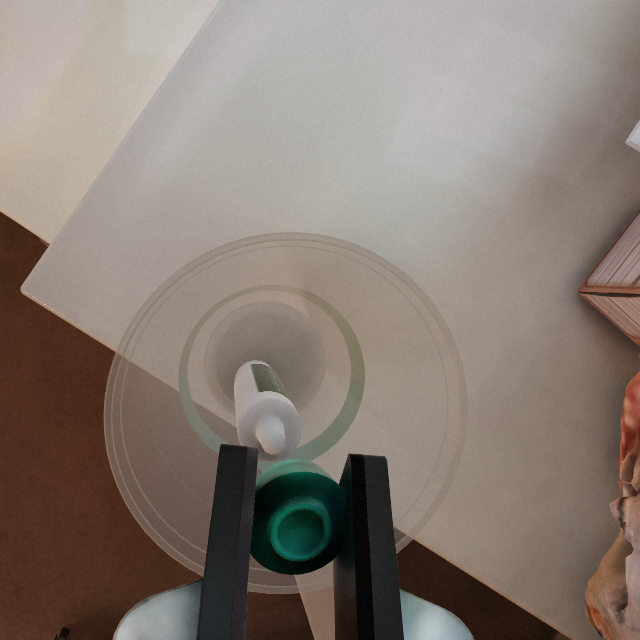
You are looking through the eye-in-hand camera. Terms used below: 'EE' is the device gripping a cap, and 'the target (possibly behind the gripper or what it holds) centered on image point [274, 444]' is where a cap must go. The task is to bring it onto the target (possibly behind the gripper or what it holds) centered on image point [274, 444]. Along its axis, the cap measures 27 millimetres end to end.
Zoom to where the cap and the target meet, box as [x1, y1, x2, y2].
[210, 380, 430, 600]
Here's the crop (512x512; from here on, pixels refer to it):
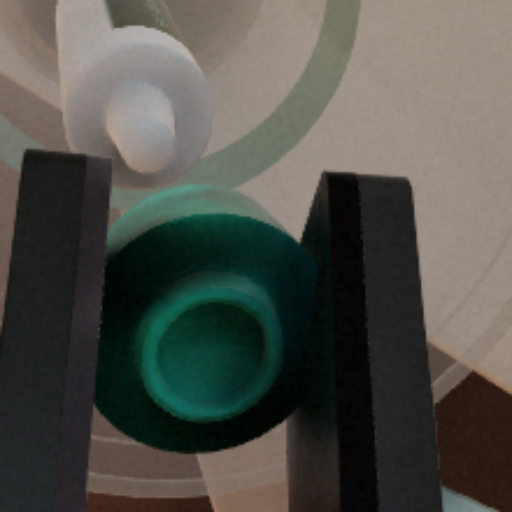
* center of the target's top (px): x=149, y=149
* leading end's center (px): x=189, y=278
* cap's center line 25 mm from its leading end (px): x=210, y=349
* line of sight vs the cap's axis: 12 degrees
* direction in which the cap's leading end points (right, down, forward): [-0.11, 0.06, 0.99]

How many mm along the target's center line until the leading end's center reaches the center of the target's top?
Unclear when looking along the axis: probably 26 to 44 mm. A side view would help.
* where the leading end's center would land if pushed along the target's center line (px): x=159, y=183
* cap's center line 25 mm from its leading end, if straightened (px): x=223, y=389

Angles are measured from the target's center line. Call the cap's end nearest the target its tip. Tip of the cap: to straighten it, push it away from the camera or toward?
Toward

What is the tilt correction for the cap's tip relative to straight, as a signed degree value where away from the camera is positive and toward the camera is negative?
-7°

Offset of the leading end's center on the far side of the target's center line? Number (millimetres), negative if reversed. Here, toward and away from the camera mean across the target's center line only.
4.0

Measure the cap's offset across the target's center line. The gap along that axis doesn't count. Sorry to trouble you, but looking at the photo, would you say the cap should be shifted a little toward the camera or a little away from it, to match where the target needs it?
toward
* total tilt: 7 degrees
